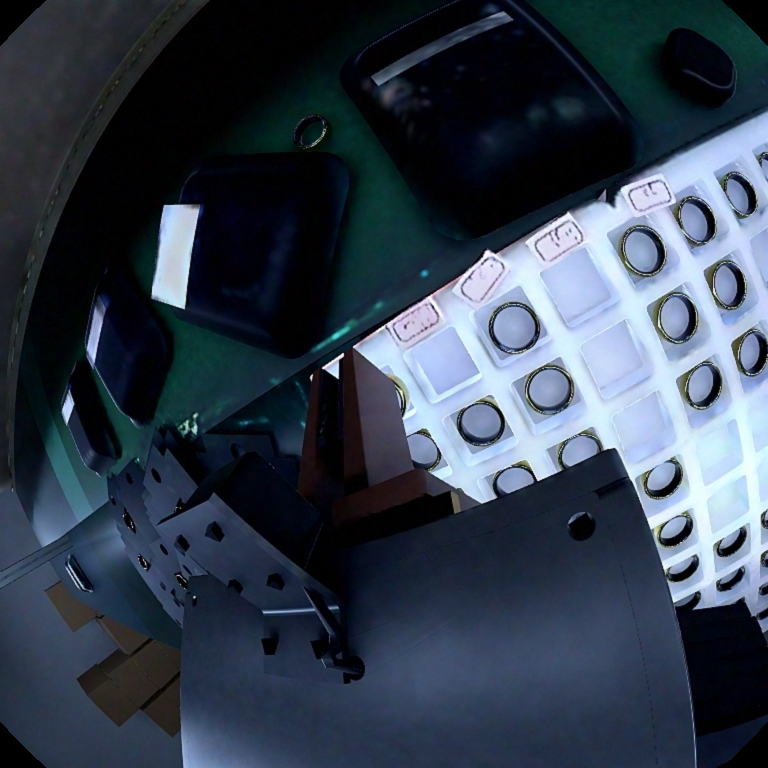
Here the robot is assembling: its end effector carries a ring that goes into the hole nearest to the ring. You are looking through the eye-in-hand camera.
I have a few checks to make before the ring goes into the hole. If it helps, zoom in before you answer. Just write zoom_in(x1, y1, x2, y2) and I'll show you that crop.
zoom_in(270, 300, 470, 500)
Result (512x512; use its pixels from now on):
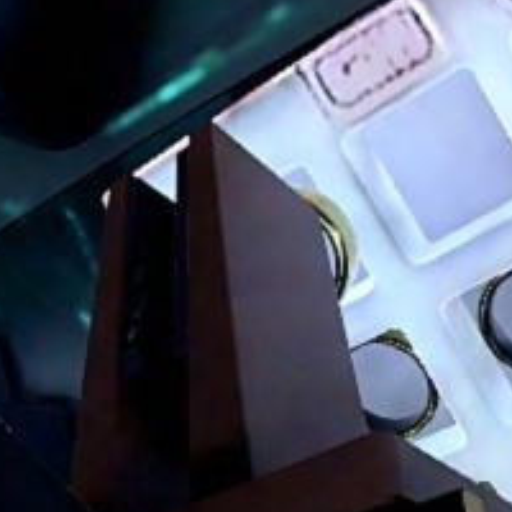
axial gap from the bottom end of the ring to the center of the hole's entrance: 14.3 mm
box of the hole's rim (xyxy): [192, 160, 376, 345]
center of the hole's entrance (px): [281, 256]
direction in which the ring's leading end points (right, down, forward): [0.33, -0.24, 0.91]
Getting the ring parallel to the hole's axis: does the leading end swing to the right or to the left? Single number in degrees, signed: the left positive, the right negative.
-1
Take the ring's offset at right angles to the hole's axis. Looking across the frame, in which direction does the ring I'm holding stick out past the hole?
To the right.
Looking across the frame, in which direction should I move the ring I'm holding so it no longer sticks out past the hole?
To the left.
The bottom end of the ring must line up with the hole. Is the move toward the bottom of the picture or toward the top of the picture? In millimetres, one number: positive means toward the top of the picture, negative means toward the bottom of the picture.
-6.0
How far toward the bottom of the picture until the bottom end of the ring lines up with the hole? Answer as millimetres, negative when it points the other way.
+6.0
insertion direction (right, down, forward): [0.35, -0.23, 0.91]
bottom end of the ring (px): [293, 249]
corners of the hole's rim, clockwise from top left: [192, 227], [301, 160], [376, 286], [263, 345]
